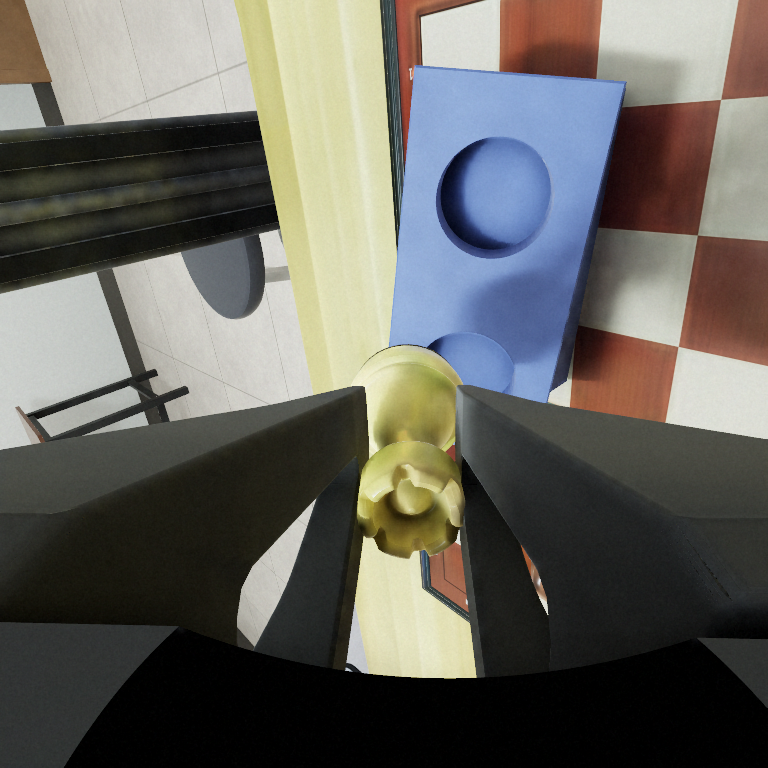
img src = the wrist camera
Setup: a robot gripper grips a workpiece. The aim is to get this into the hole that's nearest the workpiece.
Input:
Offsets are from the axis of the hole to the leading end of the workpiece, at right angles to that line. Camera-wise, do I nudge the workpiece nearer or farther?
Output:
farther
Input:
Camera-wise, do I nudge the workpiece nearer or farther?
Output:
farther
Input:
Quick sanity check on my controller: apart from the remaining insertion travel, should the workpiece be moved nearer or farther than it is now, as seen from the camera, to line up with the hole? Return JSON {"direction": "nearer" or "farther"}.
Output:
{"direction": "farther"}
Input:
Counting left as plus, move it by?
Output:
-13 mm
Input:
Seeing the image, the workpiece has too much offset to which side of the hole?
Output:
The left
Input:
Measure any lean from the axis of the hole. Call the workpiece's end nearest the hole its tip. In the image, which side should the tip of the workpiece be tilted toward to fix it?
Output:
Right
